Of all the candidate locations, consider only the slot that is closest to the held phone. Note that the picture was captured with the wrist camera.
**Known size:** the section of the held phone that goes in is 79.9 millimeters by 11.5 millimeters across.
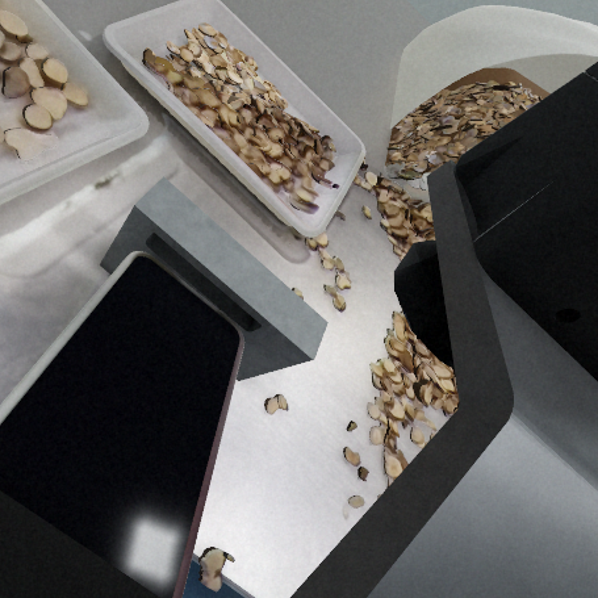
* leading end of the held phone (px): (189, 294)
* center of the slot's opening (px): (203, 284)
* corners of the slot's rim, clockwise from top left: (152, 231), (263, 326), (248, 333), (143, 243)
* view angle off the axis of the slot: 54°
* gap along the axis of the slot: 11 mm
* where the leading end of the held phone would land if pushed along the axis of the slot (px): (198, 281)

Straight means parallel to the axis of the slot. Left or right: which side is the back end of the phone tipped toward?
Right

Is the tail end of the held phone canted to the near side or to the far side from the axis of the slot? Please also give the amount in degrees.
near side, 17°
